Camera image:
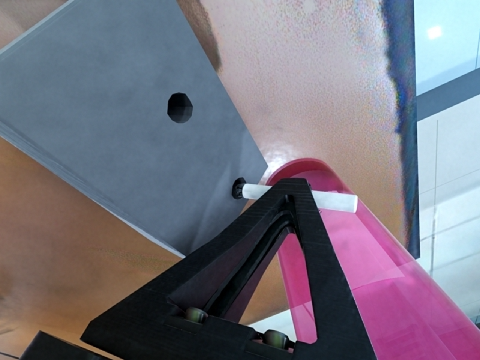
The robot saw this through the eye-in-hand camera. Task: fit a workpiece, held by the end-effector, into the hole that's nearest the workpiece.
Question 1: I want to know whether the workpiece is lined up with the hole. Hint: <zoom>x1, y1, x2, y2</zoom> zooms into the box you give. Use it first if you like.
<zoom>180, 160, 280, 260</zoom>
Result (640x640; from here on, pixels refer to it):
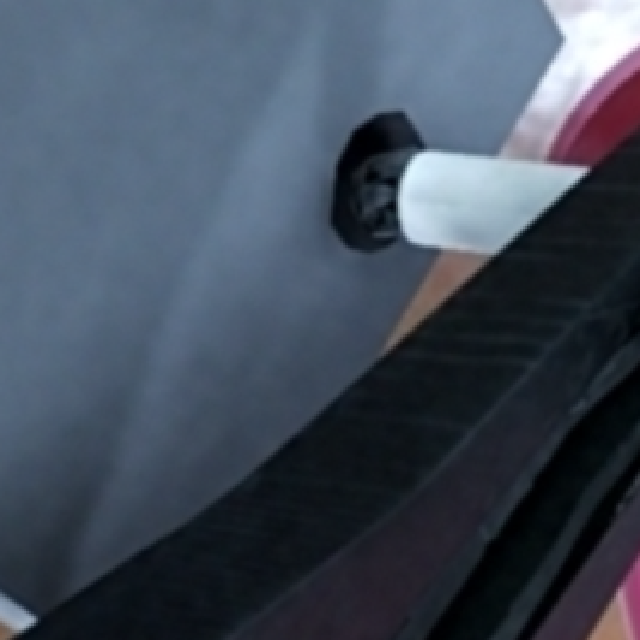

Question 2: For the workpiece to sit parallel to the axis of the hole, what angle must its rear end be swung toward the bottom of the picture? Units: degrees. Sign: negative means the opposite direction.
7

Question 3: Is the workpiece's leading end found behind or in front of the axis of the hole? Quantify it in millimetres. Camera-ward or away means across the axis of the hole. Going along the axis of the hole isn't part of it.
in front, 5.1 mm

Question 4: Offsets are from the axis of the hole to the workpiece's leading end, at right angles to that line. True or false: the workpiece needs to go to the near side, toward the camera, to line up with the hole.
False

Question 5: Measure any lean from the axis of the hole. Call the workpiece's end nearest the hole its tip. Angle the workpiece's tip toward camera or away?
away

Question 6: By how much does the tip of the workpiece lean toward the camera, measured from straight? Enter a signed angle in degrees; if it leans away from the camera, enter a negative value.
10°
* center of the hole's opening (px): [381, 186]
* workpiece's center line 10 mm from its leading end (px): [477, 201]
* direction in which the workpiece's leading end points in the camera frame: [-0.88, -0.09, 0.47]
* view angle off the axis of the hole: 51 degrees
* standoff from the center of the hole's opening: 1.5 mm
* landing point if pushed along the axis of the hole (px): [337, 182]
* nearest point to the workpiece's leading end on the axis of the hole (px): [396, 189]
